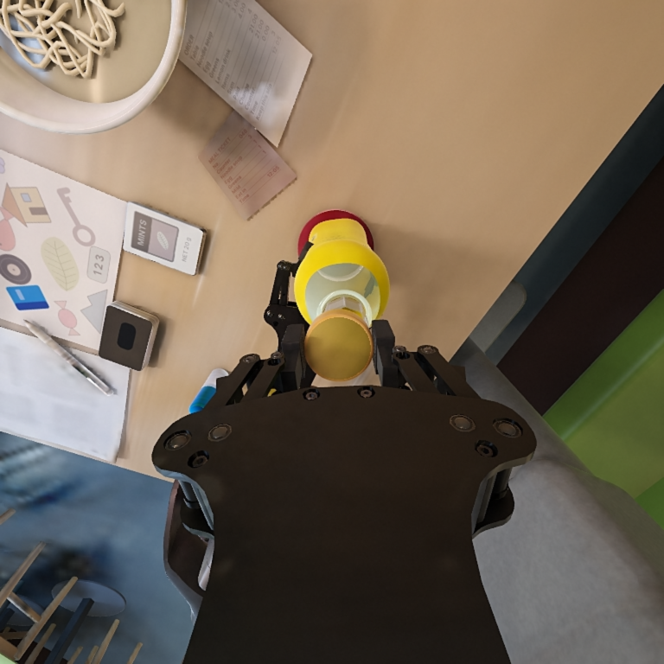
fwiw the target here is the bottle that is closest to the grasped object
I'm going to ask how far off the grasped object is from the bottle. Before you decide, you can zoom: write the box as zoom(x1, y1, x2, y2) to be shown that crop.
zoom(270, 260, 390, 380)
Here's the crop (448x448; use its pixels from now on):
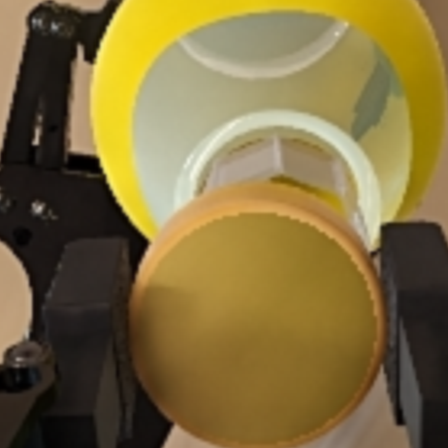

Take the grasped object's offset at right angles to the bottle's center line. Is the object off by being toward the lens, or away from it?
Toward the lens, 1 mm.

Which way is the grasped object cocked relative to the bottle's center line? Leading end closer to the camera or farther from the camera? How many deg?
16 degrees farther

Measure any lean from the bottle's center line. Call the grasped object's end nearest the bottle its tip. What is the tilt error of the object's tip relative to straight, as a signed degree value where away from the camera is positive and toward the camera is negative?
+16°

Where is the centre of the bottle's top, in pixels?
[281, 249]

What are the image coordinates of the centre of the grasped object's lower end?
[257, 302]

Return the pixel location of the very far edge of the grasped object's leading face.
[265, 418]

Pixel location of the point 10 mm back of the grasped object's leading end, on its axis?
[257, 318]

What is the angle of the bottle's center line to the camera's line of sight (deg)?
26

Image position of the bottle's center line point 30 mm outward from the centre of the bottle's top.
[291, 357]

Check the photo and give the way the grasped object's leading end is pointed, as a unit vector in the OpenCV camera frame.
[0.03, -0.17, 0.98]

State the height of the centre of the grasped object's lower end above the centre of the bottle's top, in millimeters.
17

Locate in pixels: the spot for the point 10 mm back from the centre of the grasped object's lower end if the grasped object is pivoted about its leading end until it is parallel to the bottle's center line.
[259, 340]

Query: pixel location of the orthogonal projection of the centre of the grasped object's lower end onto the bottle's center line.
[286, 305]

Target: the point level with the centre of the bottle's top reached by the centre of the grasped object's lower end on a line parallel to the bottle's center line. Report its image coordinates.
[254, 246]
